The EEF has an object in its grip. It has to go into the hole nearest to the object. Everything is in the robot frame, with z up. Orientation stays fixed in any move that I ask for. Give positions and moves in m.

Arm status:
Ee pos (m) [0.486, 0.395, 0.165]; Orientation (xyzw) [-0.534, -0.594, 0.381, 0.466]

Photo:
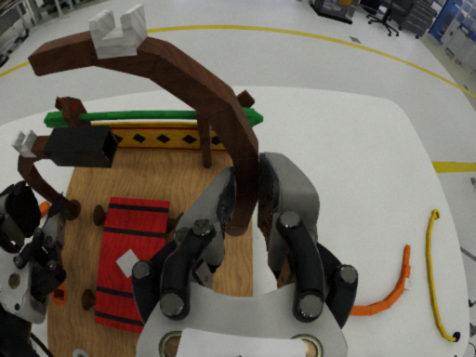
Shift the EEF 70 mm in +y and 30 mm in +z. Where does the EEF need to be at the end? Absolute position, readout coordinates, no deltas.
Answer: [0.486, 0.465, 0.195]
